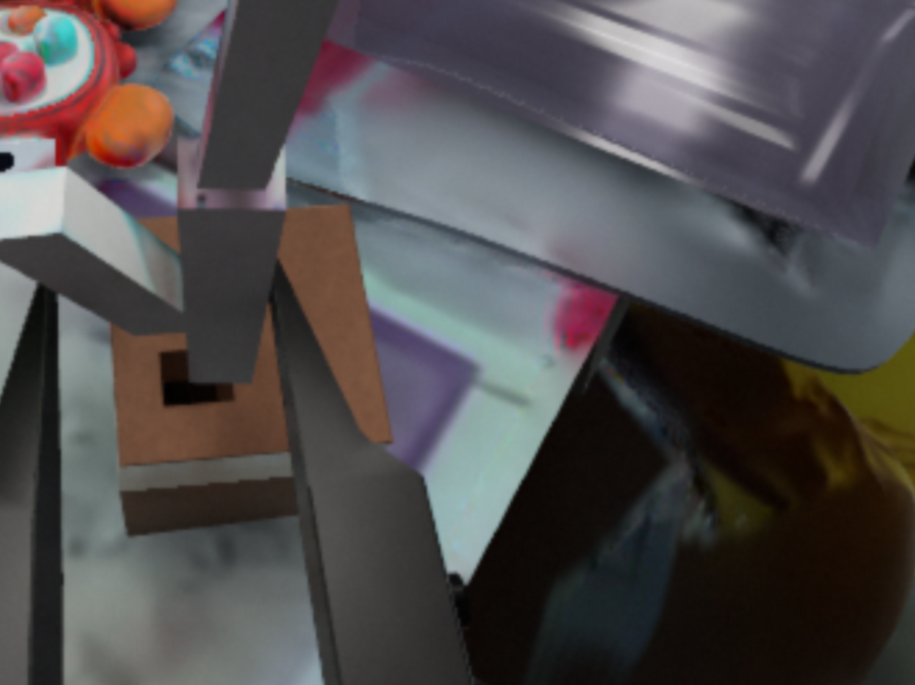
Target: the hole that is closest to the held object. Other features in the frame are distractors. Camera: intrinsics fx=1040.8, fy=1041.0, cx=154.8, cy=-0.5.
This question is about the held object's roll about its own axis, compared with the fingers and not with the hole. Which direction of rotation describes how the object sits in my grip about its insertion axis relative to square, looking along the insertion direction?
Clockwise
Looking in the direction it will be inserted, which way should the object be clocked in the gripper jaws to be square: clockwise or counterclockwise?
Counterclockwise
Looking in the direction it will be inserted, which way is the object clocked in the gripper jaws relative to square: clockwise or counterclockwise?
Clockwise
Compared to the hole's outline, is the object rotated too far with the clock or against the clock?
with
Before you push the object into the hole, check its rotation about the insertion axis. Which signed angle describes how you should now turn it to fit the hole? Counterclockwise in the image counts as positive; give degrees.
+6°
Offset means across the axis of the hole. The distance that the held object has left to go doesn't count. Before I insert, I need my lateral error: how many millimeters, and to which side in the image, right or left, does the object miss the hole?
3 mm, right
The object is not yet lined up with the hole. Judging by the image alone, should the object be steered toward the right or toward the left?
Toward the left
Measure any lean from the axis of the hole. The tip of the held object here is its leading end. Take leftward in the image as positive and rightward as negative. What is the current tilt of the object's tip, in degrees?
-3°
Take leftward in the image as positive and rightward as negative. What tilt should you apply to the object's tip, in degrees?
3°
